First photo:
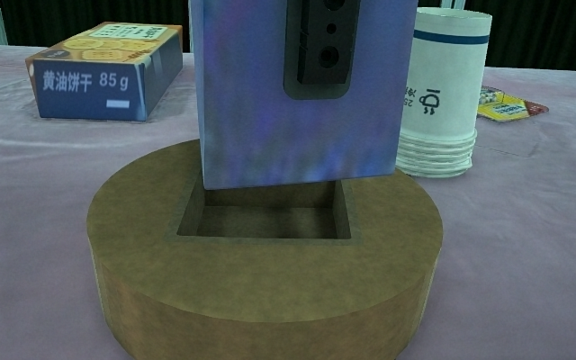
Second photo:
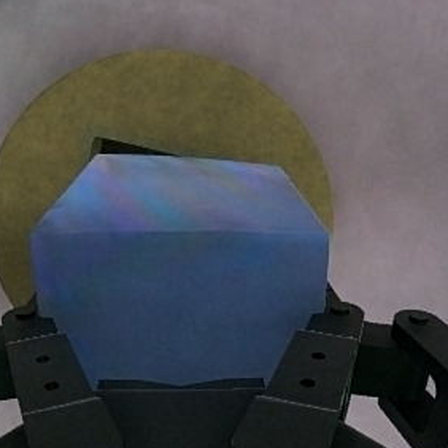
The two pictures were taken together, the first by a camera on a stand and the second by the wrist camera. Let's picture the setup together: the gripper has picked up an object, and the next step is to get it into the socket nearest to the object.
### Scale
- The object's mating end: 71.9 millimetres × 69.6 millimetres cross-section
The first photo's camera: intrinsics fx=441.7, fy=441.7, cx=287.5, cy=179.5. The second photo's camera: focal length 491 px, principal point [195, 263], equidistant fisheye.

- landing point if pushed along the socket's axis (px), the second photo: [187, 226]
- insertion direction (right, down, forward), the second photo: [-0.01, -0.35, 0.94]
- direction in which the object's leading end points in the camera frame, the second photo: [-0.01, -0.37, 0.93]
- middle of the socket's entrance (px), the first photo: [269, 195]
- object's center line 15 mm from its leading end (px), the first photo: [288, 111]
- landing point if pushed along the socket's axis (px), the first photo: [283, 209]

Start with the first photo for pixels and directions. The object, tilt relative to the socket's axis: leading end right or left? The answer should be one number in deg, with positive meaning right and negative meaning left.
1
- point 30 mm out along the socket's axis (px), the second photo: [151, 257]

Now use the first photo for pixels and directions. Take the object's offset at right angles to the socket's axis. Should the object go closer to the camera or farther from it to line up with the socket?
Farther

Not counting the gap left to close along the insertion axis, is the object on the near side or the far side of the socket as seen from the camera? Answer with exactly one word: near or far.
near

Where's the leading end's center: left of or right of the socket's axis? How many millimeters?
right, 7.0 mm

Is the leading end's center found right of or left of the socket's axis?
right
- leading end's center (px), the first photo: [287, 145]
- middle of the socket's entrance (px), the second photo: [155, 234]
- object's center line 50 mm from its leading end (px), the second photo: [186, 310]

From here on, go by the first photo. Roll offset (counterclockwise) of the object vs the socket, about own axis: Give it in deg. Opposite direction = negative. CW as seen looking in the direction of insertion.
11

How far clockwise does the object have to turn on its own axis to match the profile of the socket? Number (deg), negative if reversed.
11
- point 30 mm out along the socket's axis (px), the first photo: [271, 137]
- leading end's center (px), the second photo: [187, 250]

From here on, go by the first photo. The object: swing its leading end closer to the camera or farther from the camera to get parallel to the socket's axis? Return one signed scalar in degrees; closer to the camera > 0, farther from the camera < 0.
0
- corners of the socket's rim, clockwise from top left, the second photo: [94, 136], [255, 173], [212, 323], [66, 291]

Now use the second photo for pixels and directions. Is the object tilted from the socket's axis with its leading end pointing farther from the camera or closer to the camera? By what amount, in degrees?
closer, 1 deg
